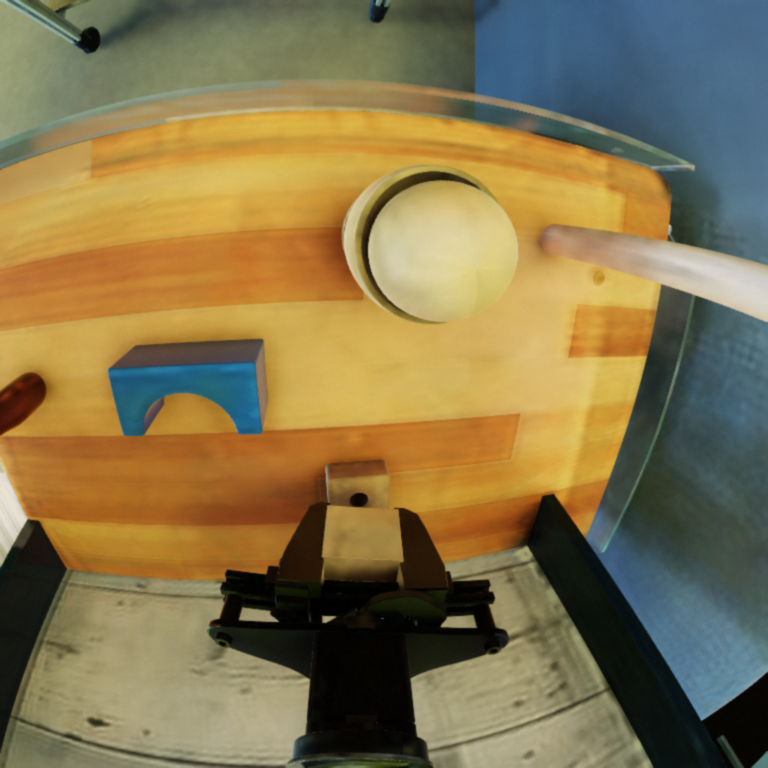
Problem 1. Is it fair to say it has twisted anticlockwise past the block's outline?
No
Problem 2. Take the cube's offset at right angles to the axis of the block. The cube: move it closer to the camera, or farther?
Farther
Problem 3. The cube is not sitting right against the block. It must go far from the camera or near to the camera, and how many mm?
Far from the camera, by 3.0 mm.
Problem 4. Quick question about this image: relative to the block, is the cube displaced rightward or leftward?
It's displaced leftward.
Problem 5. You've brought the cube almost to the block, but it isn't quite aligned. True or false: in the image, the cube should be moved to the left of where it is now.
False
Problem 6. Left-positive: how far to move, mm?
-2.0 mm
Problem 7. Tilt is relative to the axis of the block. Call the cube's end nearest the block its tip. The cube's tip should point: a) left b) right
a
